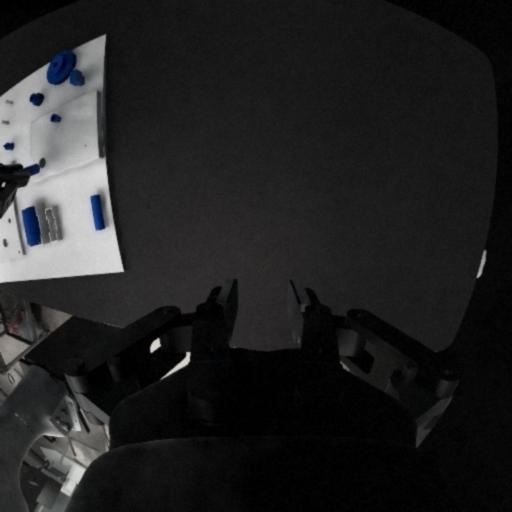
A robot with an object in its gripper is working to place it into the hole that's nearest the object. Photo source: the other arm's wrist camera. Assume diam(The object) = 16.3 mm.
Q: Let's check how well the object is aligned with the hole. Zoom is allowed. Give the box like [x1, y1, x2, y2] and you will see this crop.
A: [0, 130, 100, 230]
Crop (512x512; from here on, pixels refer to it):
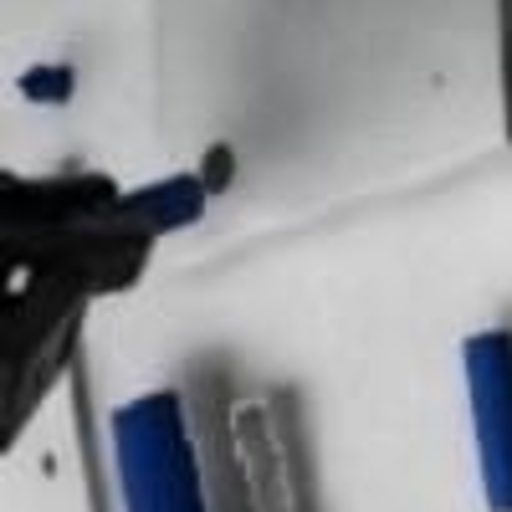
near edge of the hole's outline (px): (233, 169)
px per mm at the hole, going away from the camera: 1.9
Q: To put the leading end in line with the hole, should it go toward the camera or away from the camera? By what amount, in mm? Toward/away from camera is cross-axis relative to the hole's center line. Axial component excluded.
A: Can't tell exactly from this view: probably between 5.0 mm toward and 7.0 mm away. A closer look or another angle would help.
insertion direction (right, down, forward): [0.01, -0.26, 0.96]
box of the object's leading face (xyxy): [175, 171, 205, 222]
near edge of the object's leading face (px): (205, 197)
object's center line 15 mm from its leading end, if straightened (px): (156, 197)
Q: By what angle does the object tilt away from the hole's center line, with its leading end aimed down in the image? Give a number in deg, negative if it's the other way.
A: -15
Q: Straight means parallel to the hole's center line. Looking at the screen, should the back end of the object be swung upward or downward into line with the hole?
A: upward
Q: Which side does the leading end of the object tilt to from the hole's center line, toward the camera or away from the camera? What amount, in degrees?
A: Hard to tell from this view: probably between 17° toward and 17° away. I'd look again from closer, or from another side.
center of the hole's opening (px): (216, 169)
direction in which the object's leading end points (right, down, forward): [0.09, -0.50, 0.86]
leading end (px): (190, 196)
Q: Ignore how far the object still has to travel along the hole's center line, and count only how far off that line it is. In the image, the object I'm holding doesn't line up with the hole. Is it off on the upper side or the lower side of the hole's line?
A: lower
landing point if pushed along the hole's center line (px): (210, 196)
